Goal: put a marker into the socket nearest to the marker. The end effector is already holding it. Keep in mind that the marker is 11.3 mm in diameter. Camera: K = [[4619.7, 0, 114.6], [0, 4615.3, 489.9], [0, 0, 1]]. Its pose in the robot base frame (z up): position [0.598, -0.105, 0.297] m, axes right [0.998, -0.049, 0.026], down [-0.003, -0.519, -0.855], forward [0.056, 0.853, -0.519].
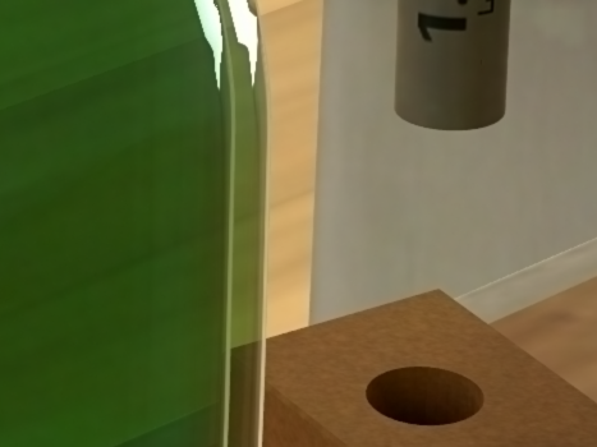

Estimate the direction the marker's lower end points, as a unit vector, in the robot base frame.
[0.01, -0.10, -1.00]

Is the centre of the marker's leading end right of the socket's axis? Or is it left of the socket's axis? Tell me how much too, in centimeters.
right, 0.04 cm

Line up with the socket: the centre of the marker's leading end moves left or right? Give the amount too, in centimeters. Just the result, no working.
left, 0.04 cm

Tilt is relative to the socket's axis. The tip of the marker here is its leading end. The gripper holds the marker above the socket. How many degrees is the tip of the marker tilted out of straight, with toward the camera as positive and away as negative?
+6°

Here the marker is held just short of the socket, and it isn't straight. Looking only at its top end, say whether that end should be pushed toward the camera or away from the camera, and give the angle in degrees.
Toward the camera, 6°

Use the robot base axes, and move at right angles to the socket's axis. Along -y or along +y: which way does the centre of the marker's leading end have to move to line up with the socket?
-y

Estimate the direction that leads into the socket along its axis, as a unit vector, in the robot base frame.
[0.00, 0.00, -1.00]

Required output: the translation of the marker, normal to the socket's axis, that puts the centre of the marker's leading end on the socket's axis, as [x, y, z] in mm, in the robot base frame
[-1.2, -4.9, 0.0]

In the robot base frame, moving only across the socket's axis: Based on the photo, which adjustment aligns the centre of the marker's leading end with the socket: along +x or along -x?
-x

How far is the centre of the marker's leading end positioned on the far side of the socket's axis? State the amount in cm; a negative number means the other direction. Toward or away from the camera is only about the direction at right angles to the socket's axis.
+0.51

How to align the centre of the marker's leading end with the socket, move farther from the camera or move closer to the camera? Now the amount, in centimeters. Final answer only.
closer, 0.51 cm
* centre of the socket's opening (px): (424, 395)
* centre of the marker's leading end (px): (449, 111)
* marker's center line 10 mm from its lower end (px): (453, 16)
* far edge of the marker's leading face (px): (450, 91)
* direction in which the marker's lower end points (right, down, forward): [-0.01, 0.90, 0.43]
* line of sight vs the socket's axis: 60°
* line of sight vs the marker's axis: 69°
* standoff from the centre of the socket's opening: 2.98 cm
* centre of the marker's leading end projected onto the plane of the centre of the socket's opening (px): (430, 371)
